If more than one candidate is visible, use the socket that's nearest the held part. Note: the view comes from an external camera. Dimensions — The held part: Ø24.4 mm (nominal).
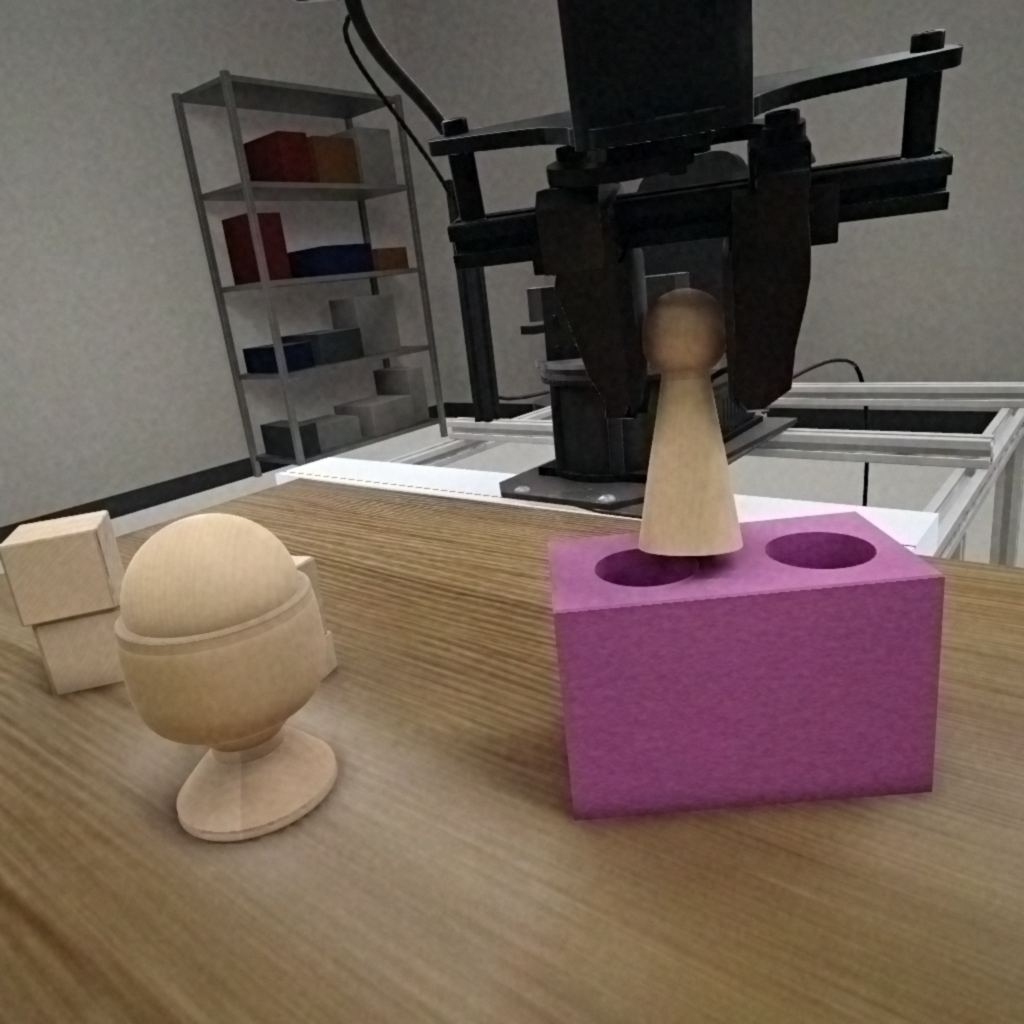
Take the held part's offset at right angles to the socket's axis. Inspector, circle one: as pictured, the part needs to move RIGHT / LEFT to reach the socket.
Left
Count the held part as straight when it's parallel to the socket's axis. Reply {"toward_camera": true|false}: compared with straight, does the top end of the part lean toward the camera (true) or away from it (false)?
{"toward_camera": false}
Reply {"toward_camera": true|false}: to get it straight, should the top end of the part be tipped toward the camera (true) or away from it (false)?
{"toward_camera": true}
